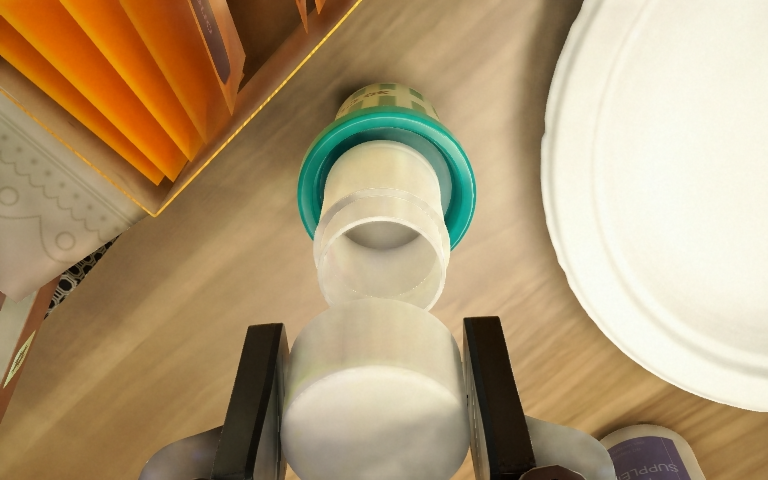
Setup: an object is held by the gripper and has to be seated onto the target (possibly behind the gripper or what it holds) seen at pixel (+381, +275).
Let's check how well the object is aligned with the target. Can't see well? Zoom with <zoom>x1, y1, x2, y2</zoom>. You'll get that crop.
<zoom>150, 50, 580, 480</zoom>
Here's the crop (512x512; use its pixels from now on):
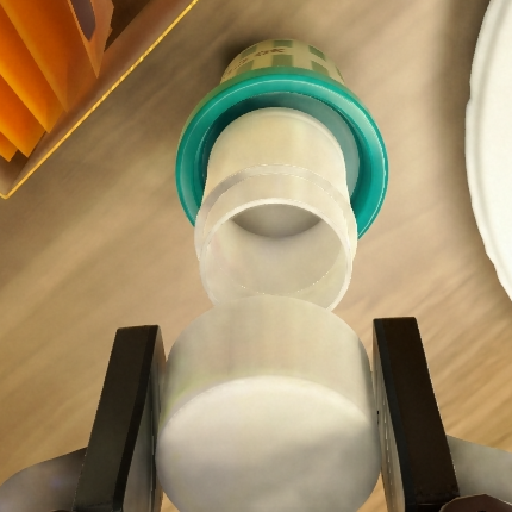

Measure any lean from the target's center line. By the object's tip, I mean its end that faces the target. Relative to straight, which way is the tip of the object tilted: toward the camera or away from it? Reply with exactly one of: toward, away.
toward

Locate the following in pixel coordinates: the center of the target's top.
[275, 268]

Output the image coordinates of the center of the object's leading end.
[268, 378]

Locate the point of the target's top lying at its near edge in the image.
[277, 197]

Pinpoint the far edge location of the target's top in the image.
[272, 333]

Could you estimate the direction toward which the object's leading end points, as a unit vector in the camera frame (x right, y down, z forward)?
[-0.01, -0.51, 0.86]

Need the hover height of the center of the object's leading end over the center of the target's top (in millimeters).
35.7

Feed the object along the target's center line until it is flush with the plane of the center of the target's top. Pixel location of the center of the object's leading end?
[272, 268]
